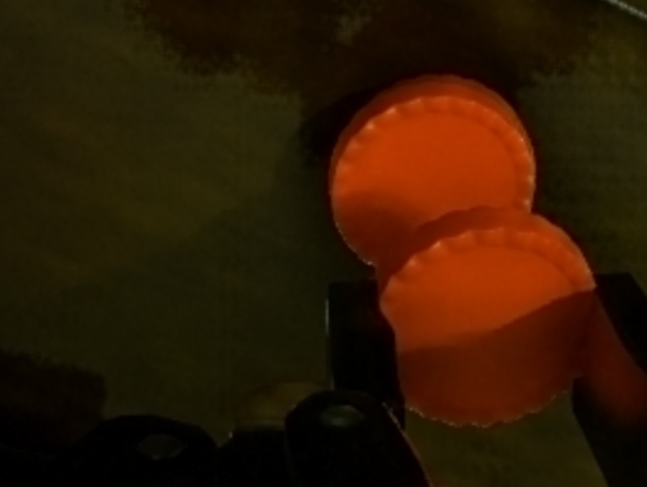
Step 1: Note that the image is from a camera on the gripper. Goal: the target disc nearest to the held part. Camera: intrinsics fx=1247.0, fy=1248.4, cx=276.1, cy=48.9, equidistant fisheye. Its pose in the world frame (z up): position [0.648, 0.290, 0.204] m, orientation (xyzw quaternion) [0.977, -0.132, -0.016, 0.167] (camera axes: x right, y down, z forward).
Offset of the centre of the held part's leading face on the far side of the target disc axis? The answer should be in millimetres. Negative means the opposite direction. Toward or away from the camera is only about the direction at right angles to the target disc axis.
6.1
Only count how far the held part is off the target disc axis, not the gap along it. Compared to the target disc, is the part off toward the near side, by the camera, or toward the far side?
Toward the far side, 6.1 mm.
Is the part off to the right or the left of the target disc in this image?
The right
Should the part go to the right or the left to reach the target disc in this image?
The left
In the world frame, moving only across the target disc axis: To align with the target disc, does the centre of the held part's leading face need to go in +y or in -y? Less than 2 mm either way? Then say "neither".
+y
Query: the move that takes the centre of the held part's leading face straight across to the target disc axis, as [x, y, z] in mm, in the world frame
[-1.9, 6.0, 0.0]
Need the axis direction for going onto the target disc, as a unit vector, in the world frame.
[0.00, 0.00, -1.00]
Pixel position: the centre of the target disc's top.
(434, 193)
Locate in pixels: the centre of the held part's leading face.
(479, 306)
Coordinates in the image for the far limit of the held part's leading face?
(504, 393)
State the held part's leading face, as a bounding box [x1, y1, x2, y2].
[365, 204, 590, 398]
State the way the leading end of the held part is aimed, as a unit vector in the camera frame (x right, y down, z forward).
[0.00, -0.35, 0.94]
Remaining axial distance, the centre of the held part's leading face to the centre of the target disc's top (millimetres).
25.1 mm
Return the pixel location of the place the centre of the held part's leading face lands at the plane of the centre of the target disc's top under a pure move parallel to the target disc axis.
(454, 223)
